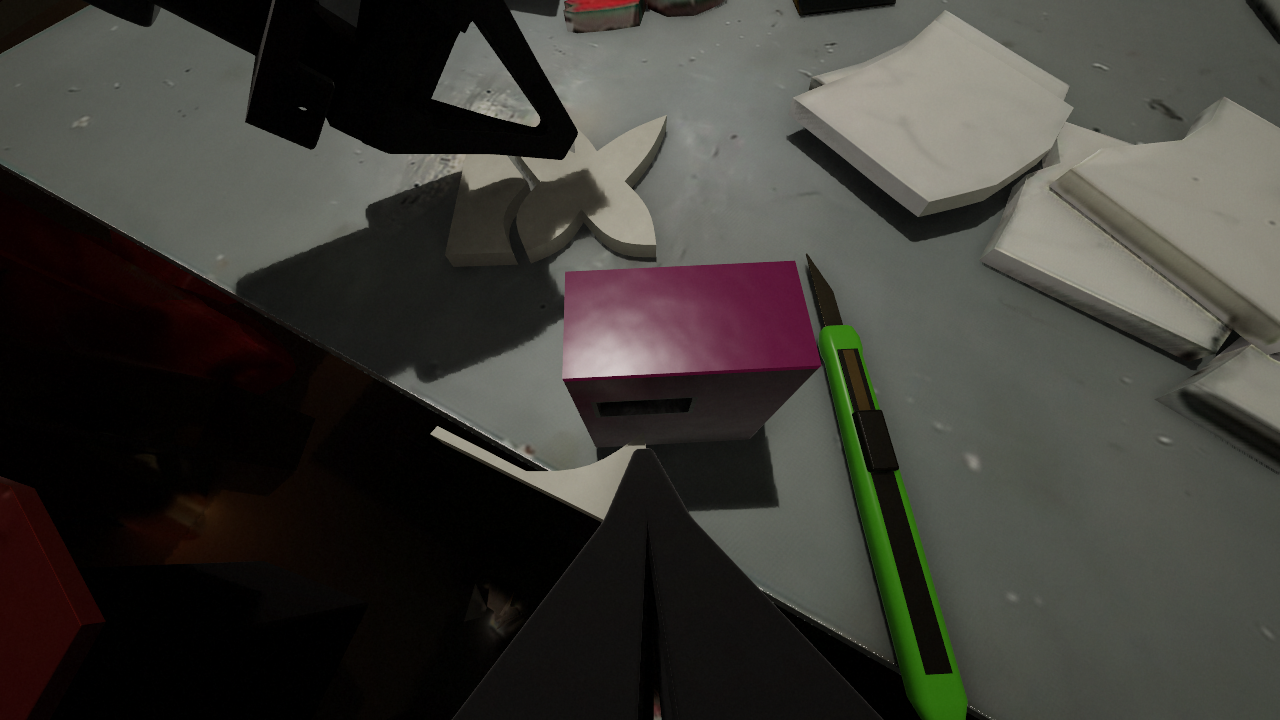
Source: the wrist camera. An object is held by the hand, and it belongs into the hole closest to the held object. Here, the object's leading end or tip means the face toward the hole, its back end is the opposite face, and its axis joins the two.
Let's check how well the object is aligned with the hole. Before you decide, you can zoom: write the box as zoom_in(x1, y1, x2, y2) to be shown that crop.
zoom_in(570, 350, 730, 510)
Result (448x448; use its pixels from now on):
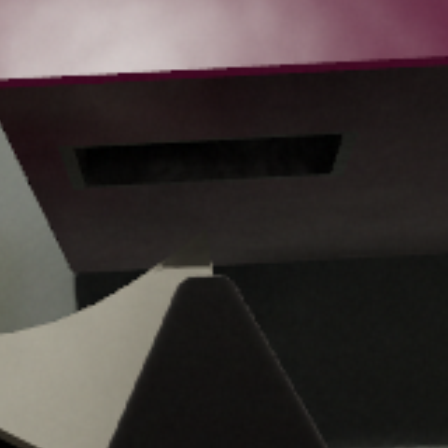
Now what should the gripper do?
Swing the object's back end 27 deg right and 6 deg farther from the camera, pivoting on its leading end. Move the object 9.1 mm closer to the camera. Then slide it straight in.
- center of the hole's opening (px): (208, 161)
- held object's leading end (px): (207, 242)
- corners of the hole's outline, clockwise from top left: (73, 147), (343, 133), (330, 173), (86, 186)
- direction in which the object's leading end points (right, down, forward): [0.42, -0.80, 0.44]
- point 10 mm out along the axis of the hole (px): (214, 260)
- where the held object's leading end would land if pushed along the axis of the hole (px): (204, 187)
